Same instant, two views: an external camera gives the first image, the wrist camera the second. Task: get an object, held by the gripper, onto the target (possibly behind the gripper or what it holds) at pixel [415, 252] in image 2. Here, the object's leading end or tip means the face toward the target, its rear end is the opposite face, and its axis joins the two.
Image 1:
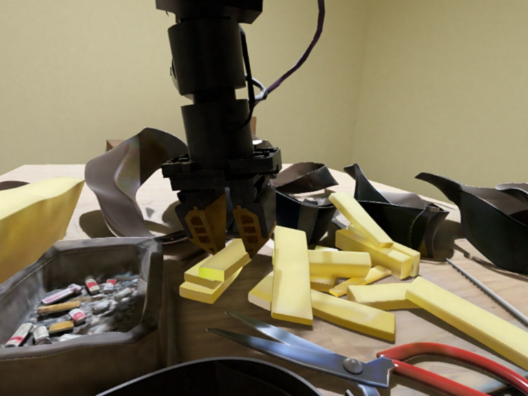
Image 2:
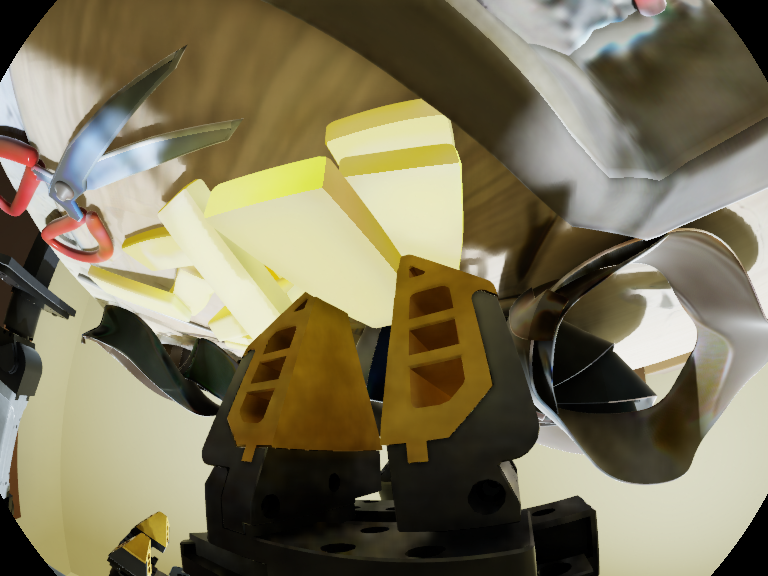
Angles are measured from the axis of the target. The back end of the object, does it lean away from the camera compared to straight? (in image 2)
Yes
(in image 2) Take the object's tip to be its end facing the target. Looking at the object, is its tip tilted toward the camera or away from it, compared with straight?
toward
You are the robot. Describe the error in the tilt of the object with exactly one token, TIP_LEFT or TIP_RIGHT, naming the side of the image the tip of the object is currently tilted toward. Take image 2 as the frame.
TIP_LEFT
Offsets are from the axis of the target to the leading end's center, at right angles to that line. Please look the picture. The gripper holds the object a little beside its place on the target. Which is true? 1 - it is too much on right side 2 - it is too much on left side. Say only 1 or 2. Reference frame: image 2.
2
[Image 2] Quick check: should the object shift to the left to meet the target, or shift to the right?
It should shift to the right.
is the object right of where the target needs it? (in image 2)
no
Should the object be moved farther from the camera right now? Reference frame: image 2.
Yes
